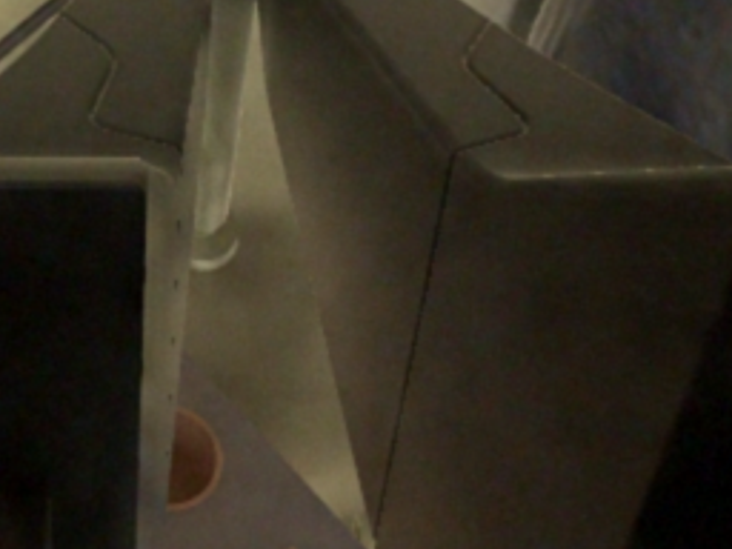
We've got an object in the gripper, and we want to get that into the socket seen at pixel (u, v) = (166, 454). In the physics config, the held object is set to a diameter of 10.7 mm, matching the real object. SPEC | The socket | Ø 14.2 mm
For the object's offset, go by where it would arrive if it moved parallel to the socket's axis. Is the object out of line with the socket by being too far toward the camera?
No
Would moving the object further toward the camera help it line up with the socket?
Yes
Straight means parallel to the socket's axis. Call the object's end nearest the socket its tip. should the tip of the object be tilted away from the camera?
no
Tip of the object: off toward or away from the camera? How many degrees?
Away, 16°
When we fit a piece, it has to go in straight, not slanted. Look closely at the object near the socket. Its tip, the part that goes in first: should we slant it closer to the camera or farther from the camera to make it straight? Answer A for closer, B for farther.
A
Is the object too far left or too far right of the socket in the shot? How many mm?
Right, 1.5 mm
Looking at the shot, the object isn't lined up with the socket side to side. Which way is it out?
Right
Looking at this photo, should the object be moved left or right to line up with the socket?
It should be moved left.
